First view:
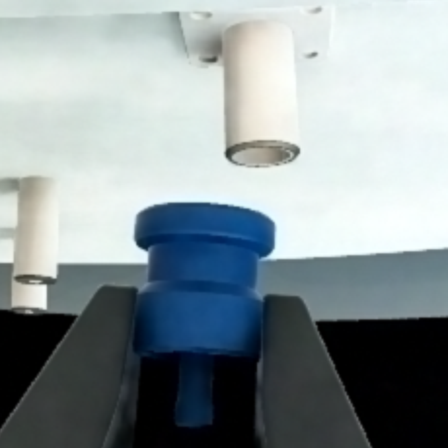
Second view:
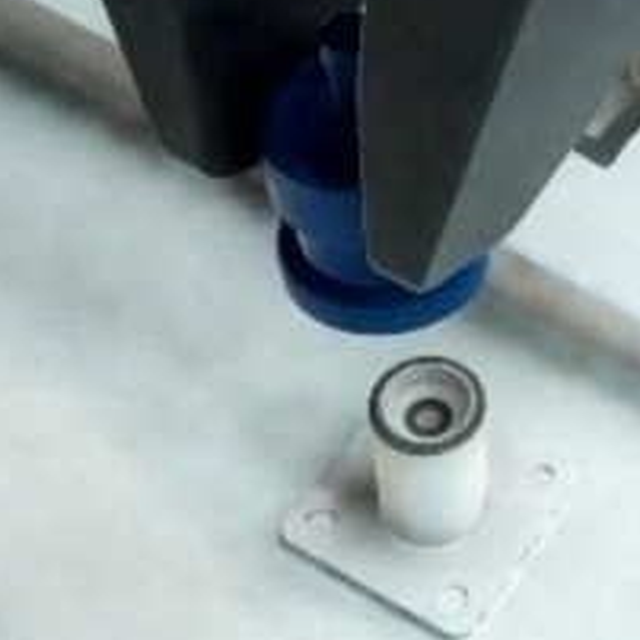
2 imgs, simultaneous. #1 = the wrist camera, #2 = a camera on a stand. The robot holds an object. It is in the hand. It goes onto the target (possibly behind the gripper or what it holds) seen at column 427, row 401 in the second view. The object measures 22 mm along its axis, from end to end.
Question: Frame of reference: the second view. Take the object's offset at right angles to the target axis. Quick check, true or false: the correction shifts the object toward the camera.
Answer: True
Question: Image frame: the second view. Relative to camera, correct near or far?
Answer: Near
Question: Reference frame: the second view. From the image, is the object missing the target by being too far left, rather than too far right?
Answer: Yes
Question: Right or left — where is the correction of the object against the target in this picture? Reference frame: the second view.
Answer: Right
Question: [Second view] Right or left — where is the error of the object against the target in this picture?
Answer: Left
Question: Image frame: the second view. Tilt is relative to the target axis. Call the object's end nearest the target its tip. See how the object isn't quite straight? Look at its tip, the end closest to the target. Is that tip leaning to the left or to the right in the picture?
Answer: Right
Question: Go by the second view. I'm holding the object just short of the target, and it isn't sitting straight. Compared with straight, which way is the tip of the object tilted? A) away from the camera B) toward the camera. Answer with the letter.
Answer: B
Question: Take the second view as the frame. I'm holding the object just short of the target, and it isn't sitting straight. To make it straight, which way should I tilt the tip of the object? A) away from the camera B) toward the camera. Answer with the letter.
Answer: A
